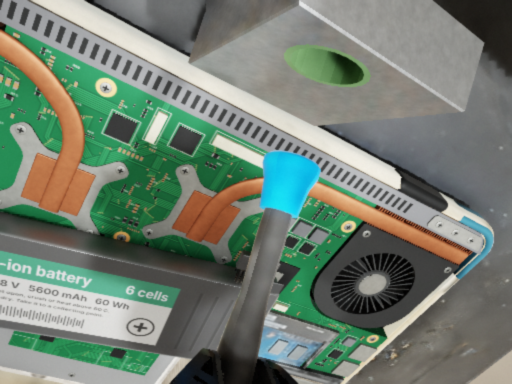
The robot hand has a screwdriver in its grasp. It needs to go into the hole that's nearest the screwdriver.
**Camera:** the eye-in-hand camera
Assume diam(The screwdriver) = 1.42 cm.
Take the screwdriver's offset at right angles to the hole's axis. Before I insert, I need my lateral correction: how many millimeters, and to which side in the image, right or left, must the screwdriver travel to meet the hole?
0.8 mm, right
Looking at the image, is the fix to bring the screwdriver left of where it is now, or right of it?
The fix is to bring it right.
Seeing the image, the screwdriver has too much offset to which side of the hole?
The left
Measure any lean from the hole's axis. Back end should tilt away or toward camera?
away
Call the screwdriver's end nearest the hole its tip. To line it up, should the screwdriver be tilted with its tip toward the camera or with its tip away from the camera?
Tilt it 5° with its tip toward the camera.
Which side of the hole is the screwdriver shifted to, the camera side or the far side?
The far side, 2.6 mm.
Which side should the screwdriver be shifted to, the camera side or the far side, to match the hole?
The camera side, 2.6 mm.
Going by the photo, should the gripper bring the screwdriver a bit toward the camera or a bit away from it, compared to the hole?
A bit toward the camera, 2.6 mm.
